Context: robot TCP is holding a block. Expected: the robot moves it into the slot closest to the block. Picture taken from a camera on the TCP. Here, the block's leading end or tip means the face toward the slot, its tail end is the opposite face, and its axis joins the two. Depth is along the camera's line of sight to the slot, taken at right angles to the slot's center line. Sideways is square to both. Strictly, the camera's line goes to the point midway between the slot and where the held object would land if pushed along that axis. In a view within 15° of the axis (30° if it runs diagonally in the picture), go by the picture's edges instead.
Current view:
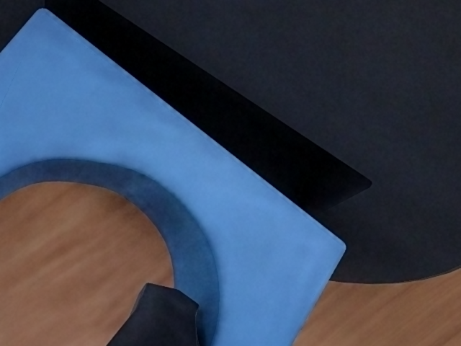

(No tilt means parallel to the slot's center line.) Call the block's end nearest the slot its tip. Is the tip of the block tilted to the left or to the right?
The tip is tilted to the right.
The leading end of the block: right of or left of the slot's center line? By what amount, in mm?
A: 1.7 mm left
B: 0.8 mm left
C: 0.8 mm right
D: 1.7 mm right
D
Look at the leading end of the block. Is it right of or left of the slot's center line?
Right
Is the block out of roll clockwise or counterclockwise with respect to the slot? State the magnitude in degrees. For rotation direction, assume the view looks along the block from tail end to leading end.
Clockwise, 7 deg
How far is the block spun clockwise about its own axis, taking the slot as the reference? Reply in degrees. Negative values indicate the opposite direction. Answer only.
7
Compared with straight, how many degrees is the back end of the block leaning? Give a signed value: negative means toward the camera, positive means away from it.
+10°
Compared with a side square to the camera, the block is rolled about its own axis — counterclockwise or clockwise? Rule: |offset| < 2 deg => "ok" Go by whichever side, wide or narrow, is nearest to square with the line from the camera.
Clockwise
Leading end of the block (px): [181, 147]
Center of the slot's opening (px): [189, 119]
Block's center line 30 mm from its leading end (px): [79, 286]
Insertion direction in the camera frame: [0.44, -0.76, 0.47]
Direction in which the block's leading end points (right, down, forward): [0.54, -0.78, 0.32]
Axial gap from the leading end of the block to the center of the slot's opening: 6.1 mm
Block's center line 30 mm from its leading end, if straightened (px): [88, 289]
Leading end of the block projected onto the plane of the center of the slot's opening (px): [197, 124]
